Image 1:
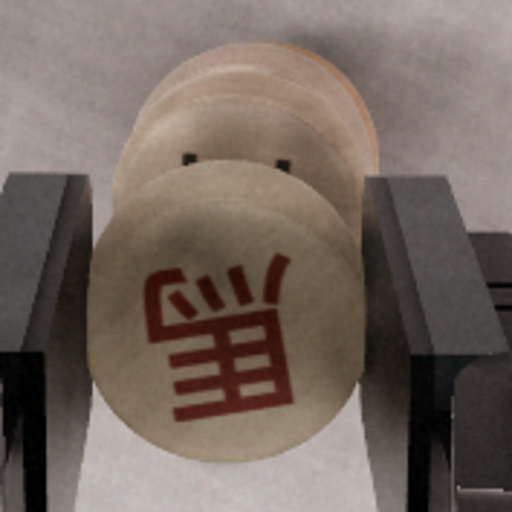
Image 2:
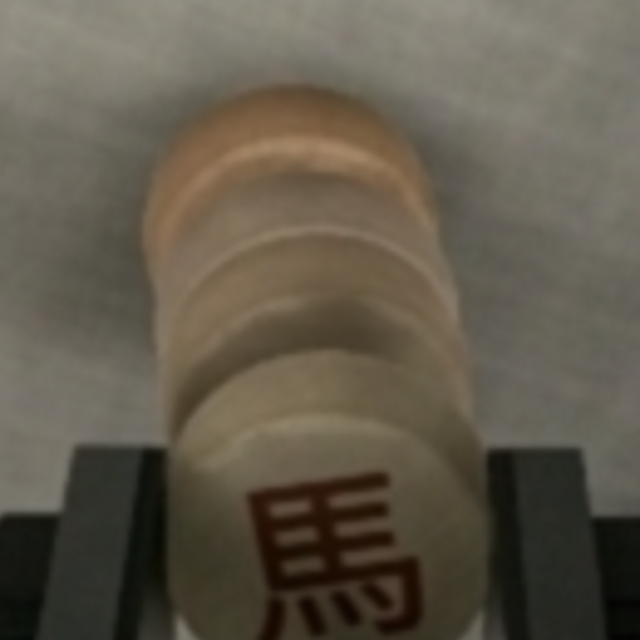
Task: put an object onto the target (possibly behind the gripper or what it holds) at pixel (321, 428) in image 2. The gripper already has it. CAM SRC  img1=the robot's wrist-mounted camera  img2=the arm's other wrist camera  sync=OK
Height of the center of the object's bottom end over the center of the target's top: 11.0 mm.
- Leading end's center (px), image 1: (226, 284)
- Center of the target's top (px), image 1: (235, 219)
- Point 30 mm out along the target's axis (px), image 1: (197, 342)
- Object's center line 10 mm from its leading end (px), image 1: (226, 334)
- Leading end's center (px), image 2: (329, 485)
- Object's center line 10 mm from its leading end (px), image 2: (327, 559)
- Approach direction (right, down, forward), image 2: [-0.08, -0.52, 0.85]
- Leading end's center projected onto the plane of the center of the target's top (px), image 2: (317, 403)
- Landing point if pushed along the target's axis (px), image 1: (238, 243)
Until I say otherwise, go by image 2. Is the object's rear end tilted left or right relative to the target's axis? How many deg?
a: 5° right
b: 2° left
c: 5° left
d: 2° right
c
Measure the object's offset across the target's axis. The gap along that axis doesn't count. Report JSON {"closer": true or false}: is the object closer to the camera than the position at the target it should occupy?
{"closer": true}
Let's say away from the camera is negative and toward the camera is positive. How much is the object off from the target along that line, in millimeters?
+2 mm
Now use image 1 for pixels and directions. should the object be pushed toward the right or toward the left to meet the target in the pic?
toward the left
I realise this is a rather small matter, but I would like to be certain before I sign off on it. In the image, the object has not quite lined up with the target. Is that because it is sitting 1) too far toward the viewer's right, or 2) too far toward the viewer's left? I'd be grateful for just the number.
1
